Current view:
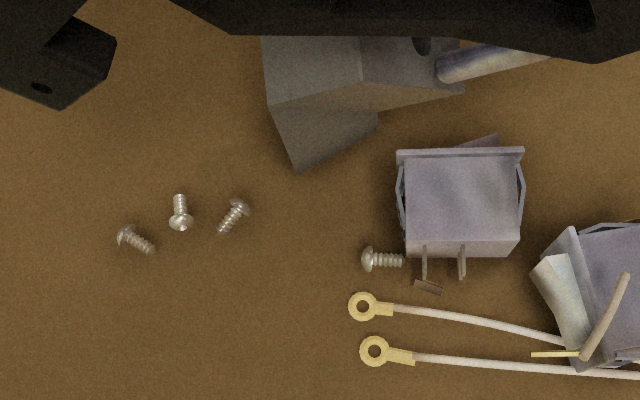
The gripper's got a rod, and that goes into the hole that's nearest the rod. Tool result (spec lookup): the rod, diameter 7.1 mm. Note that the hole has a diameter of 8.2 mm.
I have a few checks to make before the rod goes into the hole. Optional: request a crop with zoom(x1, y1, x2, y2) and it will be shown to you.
zoom(370, 0, 530, 160)
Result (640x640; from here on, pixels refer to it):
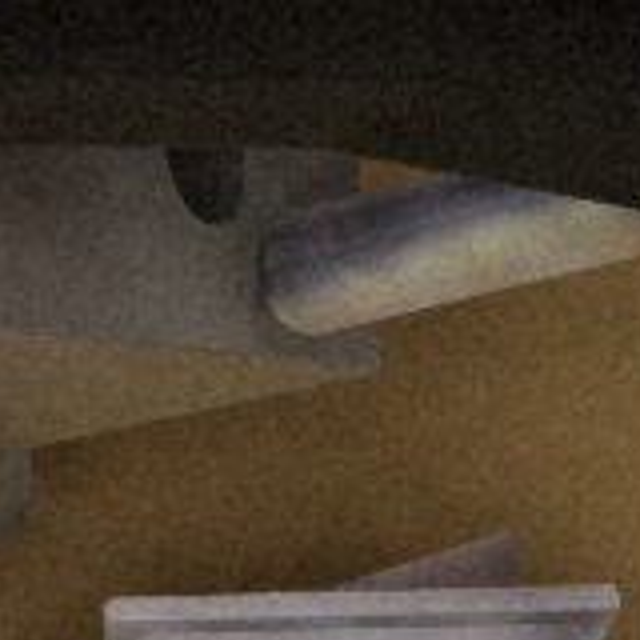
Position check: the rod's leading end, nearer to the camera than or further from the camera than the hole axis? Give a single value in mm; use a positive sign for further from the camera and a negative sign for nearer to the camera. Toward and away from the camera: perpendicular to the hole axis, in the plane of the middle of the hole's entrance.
+4.9
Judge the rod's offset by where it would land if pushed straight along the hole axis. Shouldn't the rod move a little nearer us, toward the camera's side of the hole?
Yes
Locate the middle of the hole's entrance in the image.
(205, 153)
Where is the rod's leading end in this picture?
(286, 277)
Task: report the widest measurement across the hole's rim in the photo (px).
147 px
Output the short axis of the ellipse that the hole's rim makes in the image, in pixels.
75 px
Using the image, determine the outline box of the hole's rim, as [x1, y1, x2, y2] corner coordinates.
[163, 81, 245, 225]
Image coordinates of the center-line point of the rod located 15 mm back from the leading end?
(526, 215)
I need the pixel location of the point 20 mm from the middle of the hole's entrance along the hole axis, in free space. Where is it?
(534, 56)
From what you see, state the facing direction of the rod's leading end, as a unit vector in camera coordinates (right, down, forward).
[-0.75, 0.10, 0.65]
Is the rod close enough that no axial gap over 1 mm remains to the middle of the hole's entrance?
Yes
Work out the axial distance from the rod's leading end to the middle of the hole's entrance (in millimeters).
0.4 mm
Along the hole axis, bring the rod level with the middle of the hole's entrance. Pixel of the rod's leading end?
(279, 279)
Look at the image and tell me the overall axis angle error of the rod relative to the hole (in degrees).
1°
